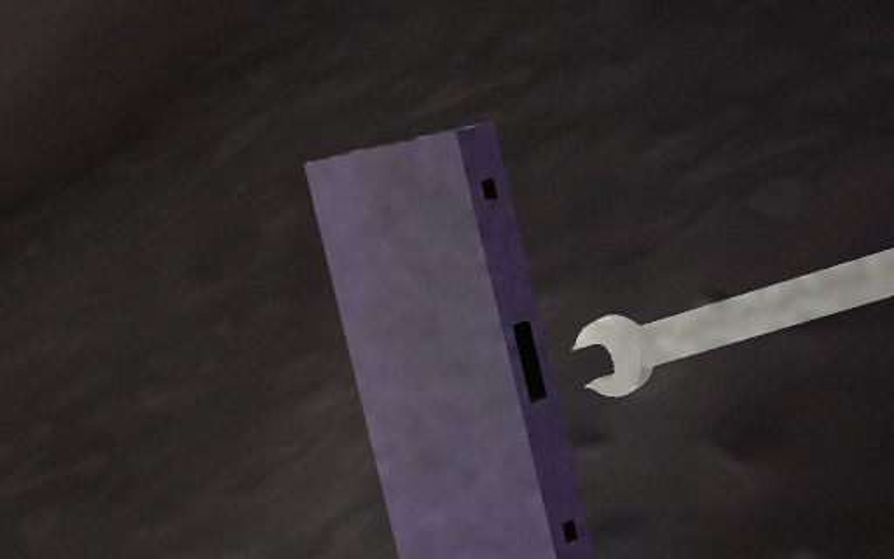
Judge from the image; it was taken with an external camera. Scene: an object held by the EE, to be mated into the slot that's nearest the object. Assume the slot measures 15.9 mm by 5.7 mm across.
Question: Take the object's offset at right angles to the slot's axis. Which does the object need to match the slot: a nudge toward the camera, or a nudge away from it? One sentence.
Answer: It needs a nudge toward the camera.
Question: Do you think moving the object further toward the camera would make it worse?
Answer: No
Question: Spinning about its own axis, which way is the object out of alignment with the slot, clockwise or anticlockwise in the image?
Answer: It's out anticlockwise.
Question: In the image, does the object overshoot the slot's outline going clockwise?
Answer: No.
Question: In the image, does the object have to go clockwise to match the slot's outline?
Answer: Yes.
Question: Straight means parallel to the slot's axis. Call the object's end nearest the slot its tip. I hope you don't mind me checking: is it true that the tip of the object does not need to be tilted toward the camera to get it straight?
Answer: No
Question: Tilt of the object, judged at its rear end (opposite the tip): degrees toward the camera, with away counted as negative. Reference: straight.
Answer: 2°
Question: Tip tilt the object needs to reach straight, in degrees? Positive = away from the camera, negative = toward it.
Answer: -2°
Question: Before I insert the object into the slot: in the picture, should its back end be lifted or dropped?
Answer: Dropped
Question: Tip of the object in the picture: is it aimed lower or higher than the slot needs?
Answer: lower
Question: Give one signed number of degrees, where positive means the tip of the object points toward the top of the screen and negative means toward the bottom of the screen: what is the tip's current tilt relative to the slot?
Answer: -7
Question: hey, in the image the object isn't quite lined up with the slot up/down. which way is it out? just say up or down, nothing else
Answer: down
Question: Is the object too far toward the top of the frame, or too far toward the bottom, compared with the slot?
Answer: Too far toward the bottom
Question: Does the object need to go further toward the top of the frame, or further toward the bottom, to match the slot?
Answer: Further toward the top
